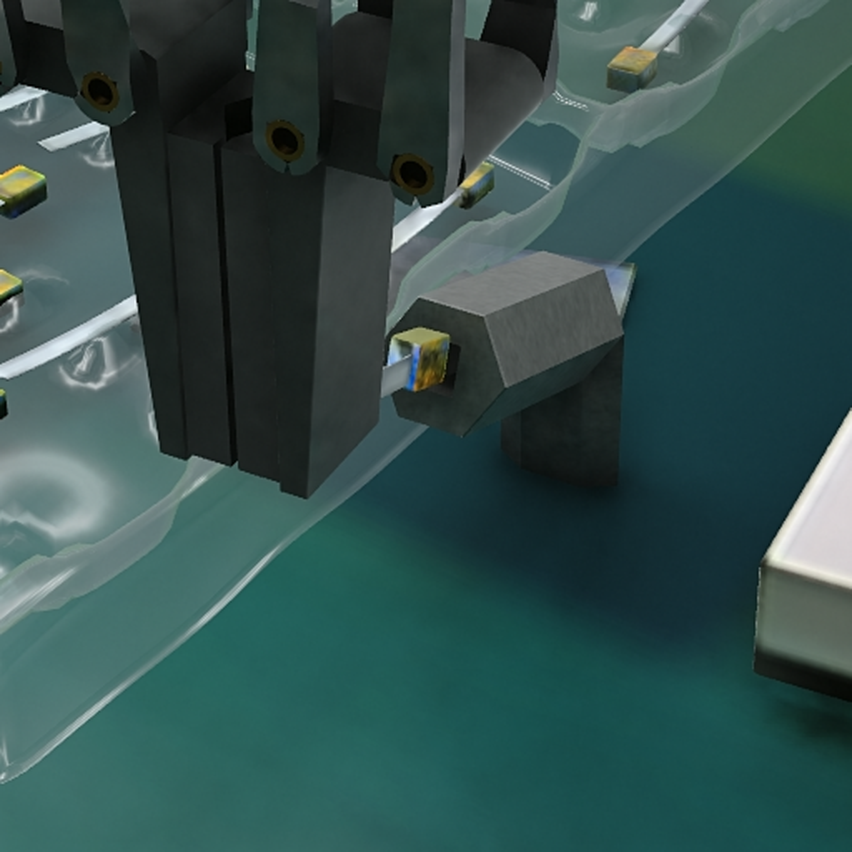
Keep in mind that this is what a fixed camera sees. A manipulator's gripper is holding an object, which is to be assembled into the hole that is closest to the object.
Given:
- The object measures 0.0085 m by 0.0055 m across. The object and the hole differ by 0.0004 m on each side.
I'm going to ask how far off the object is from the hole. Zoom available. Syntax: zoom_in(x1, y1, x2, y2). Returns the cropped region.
zoom_in(360, 290, 540, 470)
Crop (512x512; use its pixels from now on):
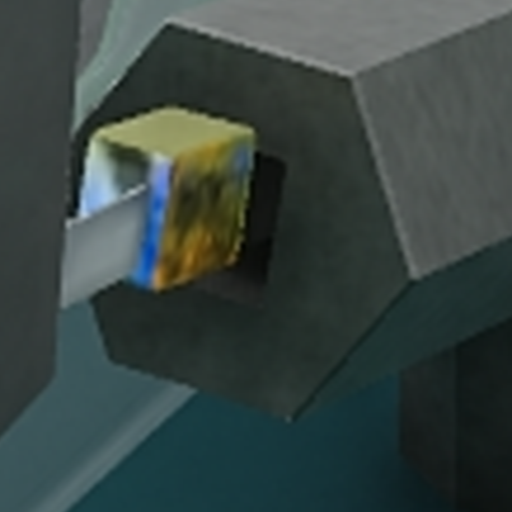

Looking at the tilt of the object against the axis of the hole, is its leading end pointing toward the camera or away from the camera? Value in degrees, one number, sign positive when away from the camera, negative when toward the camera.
1

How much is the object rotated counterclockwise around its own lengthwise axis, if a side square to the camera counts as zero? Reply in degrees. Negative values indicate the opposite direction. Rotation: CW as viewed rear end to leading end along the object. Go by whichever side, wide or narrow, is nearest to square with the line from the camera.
-30

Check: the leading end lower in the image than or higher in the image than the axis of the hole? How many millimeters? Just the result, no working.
higher, 2.5 mm

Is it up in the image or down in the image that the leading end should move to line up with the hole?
down

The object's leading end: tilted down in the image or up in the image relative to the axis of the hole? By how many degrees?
down, 2°

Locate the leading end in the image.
(208, 184)

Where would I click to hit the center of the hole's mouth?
(227, 221)

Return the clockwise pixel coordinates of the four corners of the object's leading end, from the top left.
(178, 104), (259, 126), (238, 264), (157, 242)

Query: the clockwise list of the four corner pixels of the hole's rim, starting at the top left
(194, 132), (287, 161), (261, 309), (169, 280)

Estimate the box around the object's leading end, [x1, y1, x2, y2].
[157, 104, 259, 264]

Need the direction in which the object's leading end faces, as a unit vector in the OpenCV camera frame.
[0.44, -0.17, 0.88]

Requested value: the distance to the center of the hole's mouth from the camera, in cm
45.9 cm

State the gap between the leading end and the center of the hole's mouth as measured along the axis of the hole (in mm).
2.1 mm

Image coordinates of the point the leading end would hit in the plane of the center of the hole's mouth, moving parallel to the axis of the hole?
(223, 178)

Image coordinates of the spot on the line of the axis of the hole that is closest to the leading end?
(212, 227)
